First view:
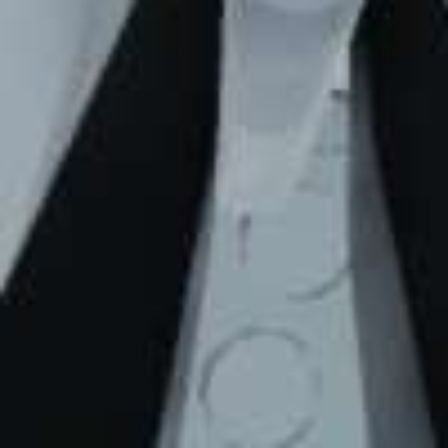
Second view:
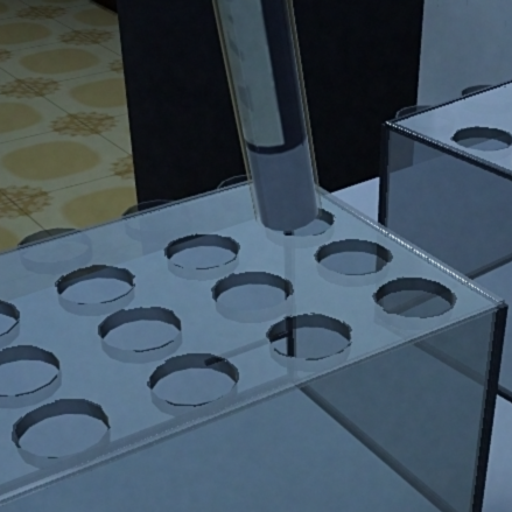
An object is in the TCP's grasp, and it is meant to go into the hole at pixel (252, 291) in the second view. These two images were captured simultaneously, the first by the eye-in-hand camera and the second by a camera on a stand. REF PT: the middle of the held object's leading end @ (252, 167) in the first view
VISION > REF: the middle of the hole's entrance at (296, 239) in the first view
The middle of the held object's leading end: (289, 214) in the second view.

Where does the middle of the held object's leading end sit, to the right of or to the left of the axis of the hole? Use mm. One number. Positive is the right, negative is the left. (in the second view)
5.6

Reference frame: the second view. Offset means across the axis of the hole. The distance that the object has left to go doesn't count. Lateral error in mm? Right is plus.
5.6 mm

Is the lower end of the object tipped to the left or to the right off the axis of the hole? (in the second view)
right

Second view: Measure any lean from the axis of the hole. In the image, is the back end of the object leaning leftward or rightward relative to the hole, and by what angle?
Leftward, 8°

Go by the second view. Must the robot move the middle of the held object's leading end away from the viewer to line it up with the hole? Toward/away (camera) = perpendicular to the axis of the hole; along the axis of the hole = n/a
yes

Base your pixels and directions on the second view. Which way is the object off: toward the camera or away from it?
Toward the camera, 1.8 mm.

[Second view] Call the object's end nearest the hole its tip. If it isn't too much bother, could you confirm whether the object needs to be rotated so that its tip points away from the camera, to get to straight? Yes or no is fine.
No

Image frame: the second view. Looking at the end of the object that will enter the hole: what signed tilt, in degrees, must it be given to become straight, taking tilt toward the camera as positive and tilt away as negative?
7°
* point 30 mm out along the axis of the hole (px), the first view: (251, 191)
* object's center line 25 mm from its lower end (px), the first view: (263, 120)
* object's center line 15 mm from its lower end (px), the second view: (272, 117)
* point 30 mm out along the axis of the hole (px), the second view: (246, 92)
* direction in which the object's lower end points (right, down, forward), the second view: [0.14, 0.70, 0.70]
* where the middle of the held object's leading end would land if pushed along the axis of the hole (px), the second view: (289, 296)
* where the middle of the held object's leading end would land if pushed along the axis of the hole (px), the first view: (272, 189)

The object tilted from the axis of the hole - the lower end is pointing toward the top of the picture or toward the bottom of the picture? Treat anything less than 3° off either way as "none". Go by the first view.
none
